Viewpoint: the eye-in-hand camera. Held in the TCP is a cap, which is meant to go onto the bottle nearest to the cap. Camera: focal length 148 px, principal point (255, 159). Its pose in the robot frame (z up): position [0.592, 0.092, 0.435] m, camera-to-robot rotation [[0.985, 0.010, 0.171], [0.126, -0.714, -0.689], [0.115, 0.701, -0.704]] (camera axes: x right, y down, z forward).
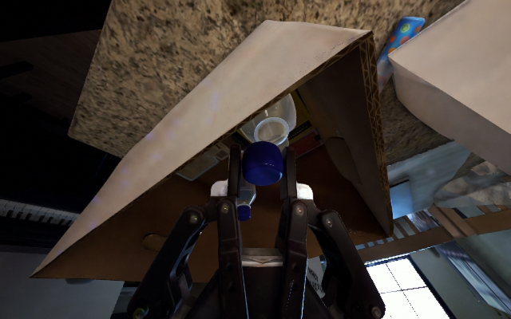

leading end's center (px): (261, 153)
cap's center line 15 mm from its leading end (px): (262, 169)
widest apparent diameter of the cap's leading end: 37 px
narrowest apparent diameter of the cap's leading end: 24 px
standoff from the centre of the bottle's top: 7.5 mm
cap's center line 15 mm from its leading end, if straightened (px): (264, 167)
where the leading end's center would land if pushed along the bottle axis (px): (260, 147)
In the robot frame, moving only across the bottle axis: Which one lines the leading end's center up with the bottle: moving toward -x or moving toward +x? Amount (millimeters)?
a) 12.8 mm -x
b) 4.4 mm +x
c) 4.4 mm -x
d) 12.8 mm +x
d
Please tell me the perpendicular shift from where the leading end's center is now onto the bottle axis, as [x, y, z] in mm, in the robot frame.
[12.8, 2.3, 0.0]
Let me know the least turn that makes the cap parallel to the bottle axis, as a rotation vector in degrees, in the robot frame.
[-8, 6, 0]
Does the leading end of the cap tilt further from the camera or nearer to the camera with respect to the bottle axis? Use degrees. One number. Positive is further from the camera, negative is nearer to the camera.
-5
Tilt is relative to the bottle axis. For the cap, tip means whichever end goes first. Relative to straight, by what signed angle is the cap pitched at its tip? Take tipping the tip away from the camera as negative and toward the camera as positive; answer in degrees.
+5°
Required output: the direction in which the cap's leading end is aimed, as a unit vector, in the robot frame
[0.10, 0.13, -0.99]
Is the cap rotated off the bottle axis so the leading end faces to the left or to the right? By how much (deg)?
8 degrees right
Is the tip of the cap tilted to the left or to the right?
The tip is tilted to the right.
